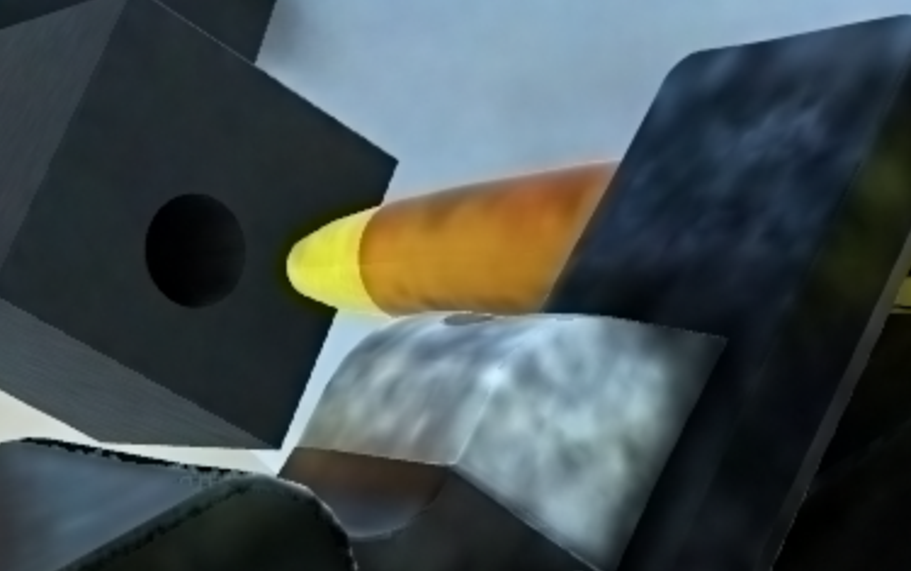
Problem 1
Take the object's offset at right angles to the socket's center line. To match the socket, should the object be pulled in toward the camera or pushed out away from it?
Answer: Pushed out
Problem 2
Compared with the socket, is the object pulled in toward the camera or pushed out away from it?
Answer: Pulled in
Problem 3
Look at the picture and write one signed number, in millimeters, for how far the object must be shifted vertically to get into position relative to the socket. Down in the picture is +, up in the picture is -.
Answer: -2.6 mm
